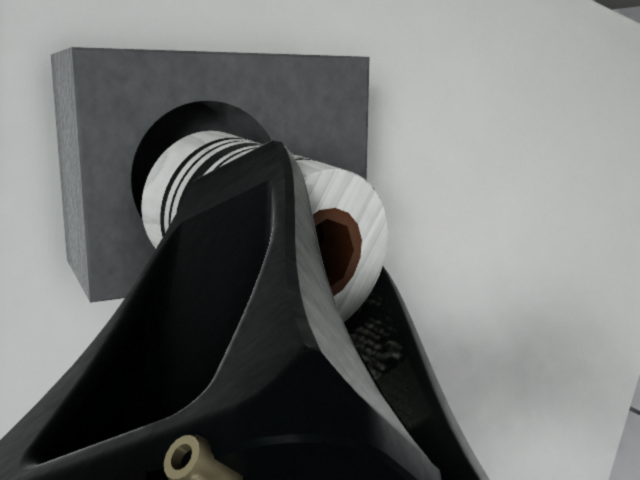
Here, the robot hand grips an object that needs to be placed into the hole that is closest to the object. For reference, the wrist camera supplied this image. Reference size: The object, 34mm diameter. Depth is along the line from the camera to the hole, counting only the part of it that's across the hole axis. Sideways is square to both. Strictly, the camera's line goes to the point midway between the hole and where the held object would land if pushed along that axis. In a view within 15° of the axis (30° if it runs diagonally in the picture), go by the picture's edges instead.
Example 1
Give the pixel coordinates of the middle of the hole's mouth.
[209, 179]
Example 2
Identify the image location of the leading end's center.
[207, 200]
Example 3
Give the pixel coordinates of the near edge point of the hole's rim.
[138, 146]
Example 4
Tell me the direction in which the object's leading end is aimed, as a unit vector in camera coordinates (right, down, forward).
[-0.62, -0.28, 0.74]
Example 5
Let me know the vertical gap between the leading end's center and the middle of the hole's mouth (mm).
5.0 mm
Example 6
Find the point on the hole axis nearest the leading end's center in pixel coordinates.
[215, 181]
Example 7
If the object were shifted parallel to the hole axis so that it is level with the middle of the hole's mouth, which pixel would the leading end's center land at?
[200, 197]
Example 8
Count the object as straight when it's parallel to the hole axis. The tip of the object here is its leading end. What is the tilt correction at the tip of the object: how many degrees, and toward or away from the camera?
13° away from the camera
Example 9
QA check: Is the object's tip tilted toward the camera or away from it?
The tip is tilted 13° toward the camera.
